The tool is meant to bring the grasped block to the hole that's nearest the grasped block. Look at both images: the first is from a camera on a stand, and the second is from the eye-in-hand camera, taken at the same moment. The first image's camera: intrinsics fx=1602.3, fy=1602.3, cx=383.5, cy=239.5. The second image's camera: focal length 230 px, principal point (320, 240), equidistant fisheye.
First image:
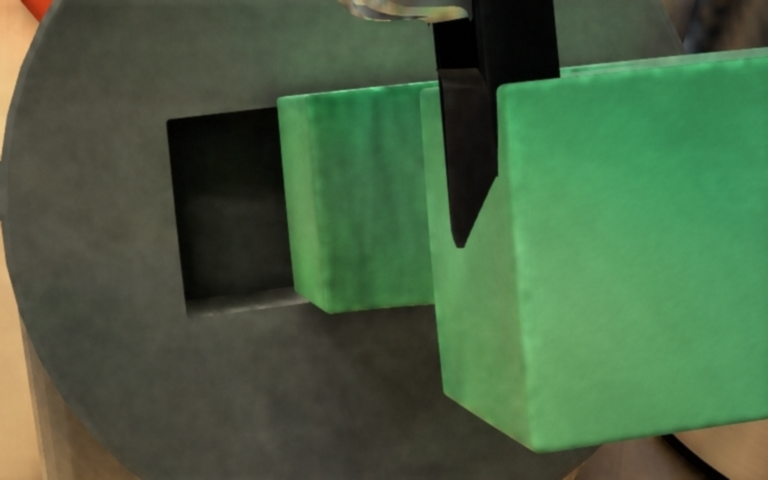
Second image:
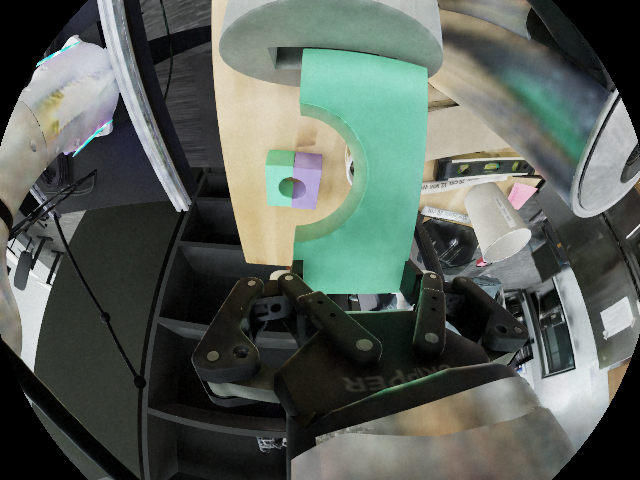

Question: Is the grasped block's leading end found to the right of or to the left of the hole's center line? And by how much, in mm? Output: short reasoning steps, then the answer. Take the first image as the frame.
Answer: Leading end at (474, 173), hole at (372, 194)
Gap along the axis ≈ 1.5 mm
Pushed straight in, it lands at (472, 173)
Its miss has a component of 99.4 px to the right
Scale that way ≈ 5.01 px/mm
Offset = 99.4 / 5.01 = 19.8 mm
Final answer: Right, 19.8 mm

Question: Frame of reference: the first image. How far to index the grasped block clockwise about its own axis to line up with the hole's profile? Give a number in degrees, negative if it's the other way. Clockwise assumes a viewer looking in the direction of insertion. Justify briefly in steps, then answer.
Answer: Across its leading end, its midline runs from (465, 77) to (483, 268)
Matched to the hole, that would run from (464, 77) to (483, 267)
So it's rolled about 0°
Final answer: 0

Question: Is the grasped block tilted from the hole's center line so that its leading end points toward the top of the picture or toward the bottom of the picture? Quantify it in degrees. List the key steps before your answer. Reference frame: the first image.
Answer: Leading end at (474, 173)
50 mm back along its center line: (556, 184)
If it were straight, that would be at (557, 187)
The difference has a component of 2.8 px toward the top of the picture
At about 6.11 px/mm, that's 2.8 / 6.11 = 0.5 mm
Its rear end leans asin(0.5 / 50) = 1° that way, so its leading end points toward the bottom of the picture
Final answer: Down, 1°

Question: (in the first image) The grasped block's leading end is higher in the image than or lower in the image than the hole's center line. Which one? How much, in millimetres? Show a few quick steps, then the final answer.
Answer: Leading end at (474, 173), hole at (372, 194)
Gap along the axis ≈ 1.5 mm
Pushed straight in, it lands at (472, 173)
Its miss has a component of 20.7 px toward the top of the picture
Scale that way ≈ 5.16 px/mm
Offset = 20.7 / 5.16 = 4.0 mm
Final answer: Higher, 4.0 mm
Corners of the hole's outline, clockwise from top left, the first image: (163, 117), (551, 75), (569, 267), (187, 319)
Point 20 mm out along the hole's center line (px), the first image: (396, 201)
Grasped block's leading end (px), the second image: (361, 65)
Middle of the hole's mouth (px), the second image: (330, 60)
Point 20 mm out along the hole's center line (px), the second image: (329, 87)
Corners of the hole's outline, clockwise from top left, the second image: (266, 47), (397, 58), (379, 77), (275, 69)
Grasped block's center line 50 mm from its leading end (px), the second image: (358, 136)
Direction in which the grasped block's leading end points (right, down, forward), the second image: [0.05, -0.94, -0.33]
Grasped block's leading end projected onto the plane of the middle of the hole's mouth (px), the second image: (362, 63)
